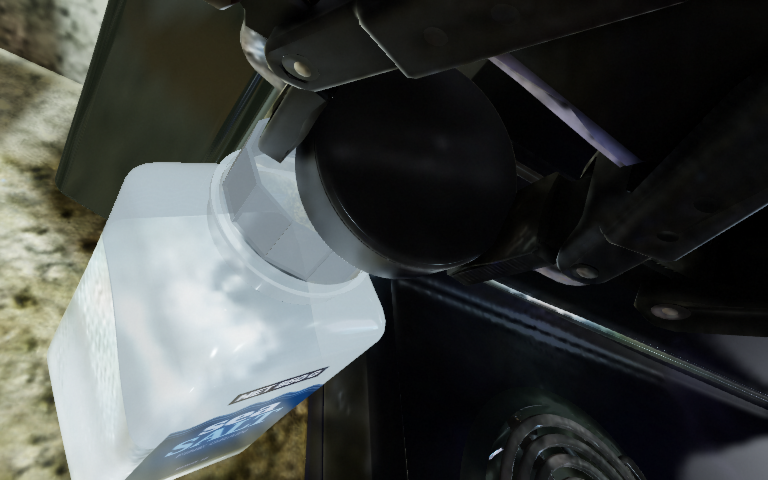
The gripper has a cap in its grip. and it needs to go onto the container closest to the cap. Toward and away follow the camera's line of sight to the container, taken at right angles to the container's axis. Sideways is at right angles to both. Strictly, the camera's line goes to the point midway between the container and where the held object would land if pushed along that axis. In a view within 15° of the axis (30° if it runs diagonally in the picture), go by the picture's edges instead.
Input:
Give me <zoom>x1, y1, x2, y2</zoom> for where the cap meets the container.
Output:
<zoom>160, 0, 560, 400</zoom>
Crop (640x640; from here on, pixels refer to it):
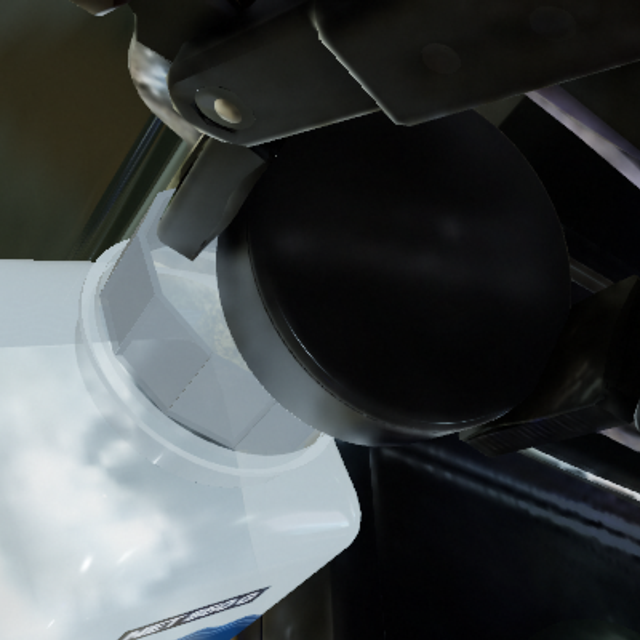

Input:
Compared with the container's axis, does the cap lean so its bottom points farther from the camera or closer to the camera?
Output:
Farther

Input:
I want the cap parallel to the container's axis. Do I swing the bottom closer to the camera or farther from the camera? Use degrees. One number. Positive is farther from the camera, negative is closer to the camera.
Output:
-27.0

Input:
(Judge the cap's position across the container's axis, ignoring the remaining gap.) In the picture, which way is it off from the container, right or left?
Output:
right

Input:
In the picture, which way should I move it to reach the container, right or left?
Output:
left
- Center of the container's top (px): (271, 285)
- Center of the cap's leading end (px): (371, 284)
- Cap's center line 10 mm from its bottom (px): (399, 264)
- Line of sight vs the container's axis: 54.9°
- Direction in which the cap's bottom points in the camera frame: [-0.43, 0.22, 0.88]
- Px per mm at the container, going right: 5.8
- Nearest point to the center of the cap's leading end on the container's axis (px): (311, 235)
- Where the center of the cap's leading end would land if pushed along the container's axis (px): (329, 331)
